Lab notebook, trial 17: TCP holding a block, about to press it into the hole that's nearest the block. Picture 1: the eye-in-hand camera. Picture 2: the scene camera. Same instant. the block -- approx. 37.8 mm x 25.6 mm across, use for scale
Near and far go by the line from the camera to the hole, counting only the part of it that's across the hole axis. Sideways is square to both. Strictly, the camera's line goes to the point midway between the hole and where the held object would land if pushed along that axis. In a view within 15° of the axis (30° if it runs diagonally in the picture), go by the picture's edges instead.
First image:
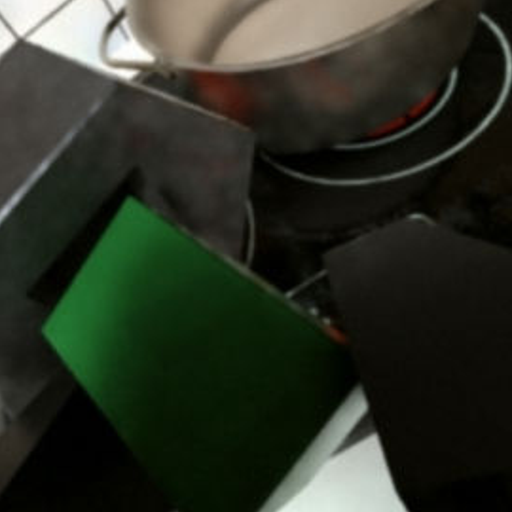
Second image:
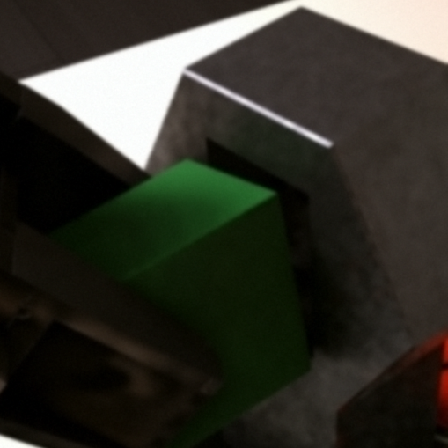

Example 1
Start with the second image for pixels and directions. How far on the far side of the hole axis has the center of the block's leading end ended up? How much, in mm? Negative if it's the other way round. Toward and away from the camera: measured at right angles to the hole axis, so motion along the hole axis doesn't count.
2
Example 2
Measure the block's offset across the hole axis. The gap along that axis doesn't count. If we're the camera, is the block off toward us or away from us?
away from us
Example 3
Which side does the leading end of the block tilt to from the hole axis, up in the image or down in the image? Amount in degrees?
down, 1°
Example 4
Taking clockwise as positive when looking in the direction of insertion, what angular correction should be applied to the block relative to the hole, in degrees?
11°
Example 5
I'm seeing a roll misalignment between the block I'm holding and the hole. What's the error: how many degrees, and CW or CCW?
11° CCW
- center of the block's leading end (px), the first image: (151, 286)
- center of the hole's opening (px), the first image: (139, 275)
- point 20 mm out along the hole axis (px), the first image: (214, 340)
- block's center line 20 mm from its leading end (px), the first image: (228, 354)
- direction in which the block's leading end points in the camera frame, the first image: [-0.64, -0.51, 0.58]
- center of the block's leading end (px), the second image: (249, 263)
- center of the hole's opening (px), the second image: (260, 249)
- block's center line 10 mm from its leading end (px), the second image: (207, 288)
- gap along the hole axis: 3 mm
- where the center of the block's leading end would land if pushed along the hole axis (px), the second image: (260, 256)
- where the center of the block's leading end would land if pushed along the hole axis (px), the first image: (143, 279)
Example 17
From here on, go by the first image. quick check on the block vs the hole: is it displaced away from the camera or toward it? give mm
away from the camera, 2 mm
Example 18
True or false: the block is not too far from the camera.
False
